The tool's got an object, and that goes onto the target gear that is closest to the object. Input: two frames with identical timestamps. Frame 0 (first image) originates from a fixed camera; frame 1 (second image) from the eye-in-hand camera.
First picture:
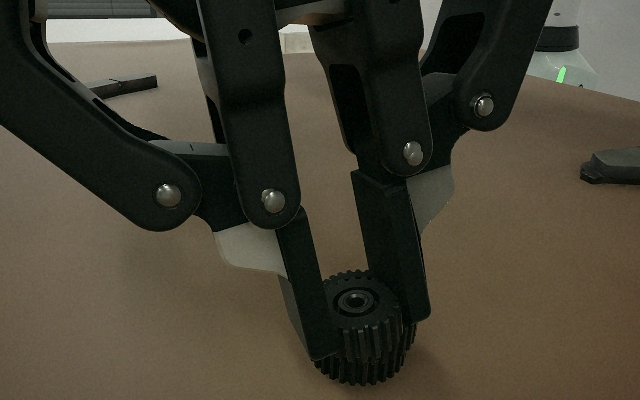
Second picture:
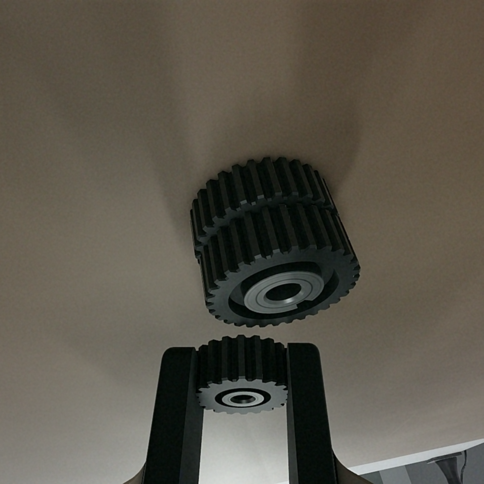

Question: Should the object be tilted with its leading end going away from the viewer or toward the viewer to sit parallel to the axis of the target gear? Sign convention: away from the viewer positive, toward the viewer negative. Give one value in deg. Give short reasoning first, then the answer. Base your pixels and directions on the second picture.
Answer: Leading end at (241, 356)
10 mm back along its center line: (243, 400)
If it were straight, that would be at (249, 401)
The difference has a component of 1.2 px toward the viewer
At about 1.23 px/mm, that's 1.2 / 1.23 = 1.0 mm
Its back end leans asin(1.0 / 10) = 6° that way, so its leading end points away from the viewer
=> -6
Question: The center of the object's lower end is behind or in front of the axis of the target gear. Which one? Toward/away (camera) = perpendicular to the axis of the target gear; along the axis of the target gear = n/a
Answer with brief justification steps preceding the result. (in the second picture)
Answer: The second picture: leading end at (241, 356), target gear at (284, 294)
The first picture: leading end at (360, 330), target gear at (365, 298)
Let g be the gap along the axis, d the offset away from the second picture's camera, and s the offset to the right in the second picture
s ≈ -12.0 mm
In the second picture it looks 11.4 mm out along the axis: 0.89 g + 0.45 d + 0.04 s = 11.4
In the first picture it looks -8.3 mm out along the axis: 0.79 g - 0.51 d + 0.35 s = -8.3
Solving: g = 5.2 mm, d = 16.1 mm
=> Behind
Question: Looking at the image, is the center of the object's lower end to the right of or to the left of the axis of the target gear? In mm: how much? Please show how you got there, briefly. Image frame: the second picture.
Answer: Leading end at (241, 356), target gear at (284, 294)
Gap along the axis ≈ 5.3 mm
Pushed straight on, it lands at (237, 335)
Its miss has a component of 53.8 px to the left
Scale that way ≈ 4.49 px/mm
Offset = 53.8 / 4.49 = 12.0 mm
=> Left, 12.0 mm
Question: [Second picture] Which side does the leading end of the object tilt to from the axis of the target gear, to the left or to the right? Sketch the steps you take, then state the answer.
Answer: Leading end at (241, 356)
10 mm back along its center line: (243, 400)
If it were straight, that would be at (249, 401)
The difference has a component of 6.5 px to the left
At about 4.62 px/mm, that's 6.5 / 4.62 = 1.4 mm
Its back end leans asin(1.4 / 10) = 8° that way, so its leading end points to the right
=> Right
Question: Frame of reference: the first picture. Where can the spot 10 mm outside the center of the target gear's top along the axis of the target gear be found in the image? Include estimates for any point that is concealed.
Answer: (368, 271)
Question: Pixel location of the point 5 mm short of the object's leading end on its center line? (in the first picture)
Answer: (357, 315)
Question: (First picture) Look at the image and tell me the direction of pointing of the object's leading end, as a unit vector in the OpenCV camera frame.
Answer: [0.15, 0.90, 0.41]
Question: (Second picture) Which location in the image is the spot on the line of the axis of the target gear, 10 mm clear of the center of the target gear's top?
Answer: (296, 339)
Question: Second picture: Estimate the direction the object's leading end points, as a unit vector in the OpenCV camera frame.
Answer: [-0.03, -0.76, 0.65]
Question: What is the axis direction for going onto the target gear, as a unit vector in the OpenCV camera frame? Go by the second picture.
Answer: [-0.18, -0.80, 0.58]
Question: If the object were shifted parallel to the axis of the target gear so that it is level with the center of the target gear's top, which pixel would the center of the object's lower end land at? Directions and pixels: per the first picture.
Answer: (358, 345)
